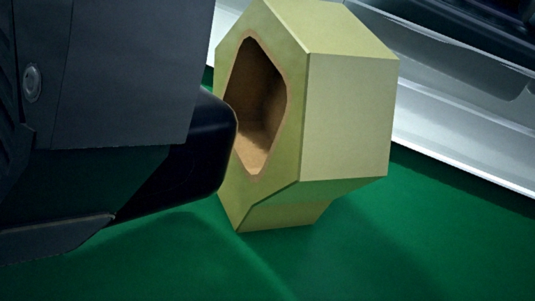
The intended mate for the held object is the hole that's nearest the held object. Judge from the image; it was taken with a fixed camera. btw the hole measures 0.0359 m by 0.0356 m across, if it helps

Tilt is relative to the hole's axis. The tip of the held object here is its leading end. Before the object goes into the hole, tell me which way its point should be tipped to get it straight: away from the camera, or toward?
Toward
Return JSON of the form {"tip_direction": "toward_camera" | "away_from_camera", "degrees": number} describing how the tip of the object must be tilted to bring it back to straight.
{"tip_direction": "toward_camera", "degrees": 17}
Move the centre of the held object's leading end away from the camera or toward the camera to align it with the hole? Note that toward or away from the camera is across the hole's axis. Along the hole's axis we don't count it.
Toward
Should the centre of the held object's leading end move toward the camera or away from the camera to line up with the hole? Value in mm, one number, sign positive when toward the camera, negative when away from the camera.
4.4
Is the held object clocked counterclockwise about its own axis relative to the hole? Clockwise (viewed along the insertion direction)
Yes
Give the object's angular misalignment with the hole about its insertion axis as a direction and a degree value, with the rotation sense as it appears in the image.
anticlockwise 9 deg
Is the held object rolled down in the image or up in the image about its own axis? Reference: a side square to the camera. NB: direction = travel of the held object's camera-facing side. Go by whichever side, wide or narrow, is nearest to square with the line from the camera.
Down
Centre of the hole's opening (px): (250, 105)
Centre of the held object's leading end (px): (205, 133)
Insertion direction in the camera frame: [0.87, -0.03, 0.50]
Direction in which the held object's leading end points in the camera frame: [0.68, -0.16, 0.71]
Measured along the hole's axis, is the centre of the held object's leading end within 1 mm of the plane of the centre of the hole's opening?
No
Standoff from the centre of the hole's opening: 13.5 mm
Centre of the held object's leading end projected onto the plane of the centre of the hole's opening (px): (244, 132)
